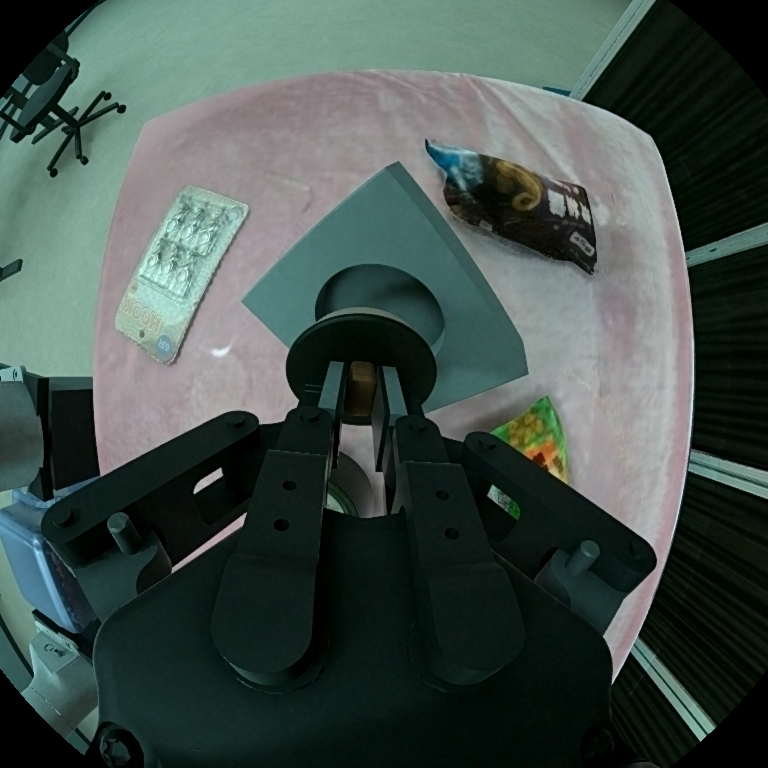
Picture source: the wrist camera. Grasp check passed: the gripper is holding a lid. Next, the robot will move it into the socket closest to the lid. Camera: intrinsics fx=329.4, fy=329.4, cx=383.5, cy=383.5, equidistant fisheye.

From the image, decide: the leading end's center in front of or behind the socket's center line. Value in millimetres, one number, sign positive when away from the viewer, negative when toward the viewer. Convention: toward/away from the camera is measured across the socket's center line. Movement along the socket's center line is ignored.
-0.9
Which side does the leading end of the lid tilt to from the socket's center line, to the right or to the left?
left
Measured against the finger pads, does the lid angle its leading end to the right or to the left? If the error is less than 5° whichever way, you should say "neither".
neither
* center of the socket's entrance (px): x=377, y=325
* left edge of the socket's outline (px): x=316, y=300
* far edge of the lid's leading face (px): x=346, y=395
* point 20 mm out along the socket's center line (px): x=367, y=350
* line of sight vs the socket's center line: 36°
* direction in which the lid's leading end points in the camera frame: [-0.01, -0.72, 0.70]
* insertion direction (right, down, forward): [0.22, -0.68, 0.70]
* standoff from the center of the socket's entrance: 26.5 mm
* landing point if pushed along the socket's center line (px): x=376, y=323
